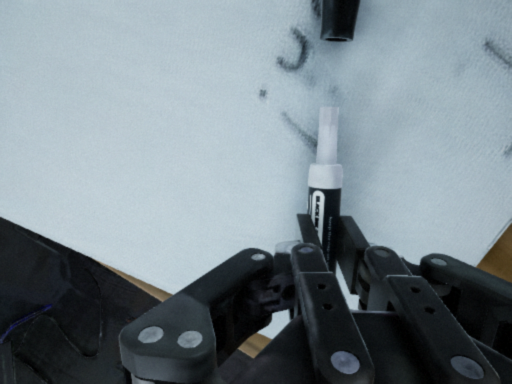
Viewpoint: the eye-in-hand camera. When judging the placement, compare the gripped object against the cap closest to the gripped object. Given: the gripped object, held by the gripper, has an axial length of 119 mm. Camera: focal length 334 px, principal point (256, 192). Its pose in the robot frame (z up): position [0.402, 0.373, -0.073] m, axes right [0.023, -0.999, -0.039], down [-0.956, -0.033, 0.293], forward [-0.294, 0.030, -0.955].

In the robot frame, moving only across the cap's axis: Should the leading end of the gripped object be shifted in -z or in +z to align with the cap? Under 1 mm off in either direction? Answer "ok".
-z

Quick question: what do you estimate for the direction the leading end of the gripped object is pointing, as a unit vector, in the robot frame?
[0.99, 0.01, -0.12]

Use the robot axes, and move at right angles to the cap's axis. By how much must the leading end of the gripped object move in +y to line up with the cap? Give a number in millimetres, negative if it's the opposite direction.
0.5

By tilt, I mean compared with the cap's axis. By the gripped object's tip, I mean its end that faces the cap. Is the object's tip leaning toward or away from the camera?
It's leaning away from the camera.

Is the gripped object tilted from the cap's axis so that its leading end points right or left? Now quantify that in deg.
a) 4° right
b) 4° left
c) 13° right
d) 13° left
b

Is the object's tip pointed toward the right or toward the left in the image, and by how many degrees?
Toward the left, 4°

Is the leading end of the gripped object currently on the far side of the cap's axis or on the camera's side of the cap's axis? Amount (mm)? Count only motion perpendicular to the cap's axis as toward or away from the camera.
Hard to tell from this view: probably between 5.0 mm to the camera's side and 8.0 mm to the far side. A closer look or another angle would help.

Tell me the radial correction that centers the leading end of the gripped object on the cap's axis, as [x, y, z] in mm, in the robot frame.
[0.0, 0.5, -2.9]

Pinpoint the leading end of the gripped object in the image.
(329, 107)

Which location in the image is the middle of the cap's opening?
(336, 39)

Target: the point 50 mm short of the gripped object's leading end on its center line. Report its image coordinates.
(323, 208)

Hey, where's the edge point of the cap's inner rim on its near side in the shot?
(336, 38)

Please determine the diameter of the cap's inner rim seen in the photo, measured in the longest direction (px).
22 px

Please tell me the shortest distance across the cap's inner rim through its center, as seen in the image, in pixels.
3 px

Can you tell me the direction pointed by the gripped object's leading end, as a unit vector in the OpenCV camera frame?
[0.02, -0.98, -0.18]

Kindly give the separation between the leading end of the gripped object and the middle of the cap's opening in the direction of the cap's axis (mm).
30.3 mm

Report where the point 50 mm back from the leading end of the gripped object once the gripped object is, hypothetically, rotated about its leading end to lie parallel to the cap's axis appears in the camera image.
(316, 205)

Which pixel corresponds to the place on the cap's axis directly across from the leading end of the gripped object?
(327, 107)

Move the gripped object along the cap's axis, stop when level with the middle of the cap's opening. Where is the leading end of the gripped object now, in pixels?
(338, 38)

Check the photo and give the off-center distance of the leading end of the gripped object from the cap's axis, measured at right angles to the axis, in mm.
2.9 mm
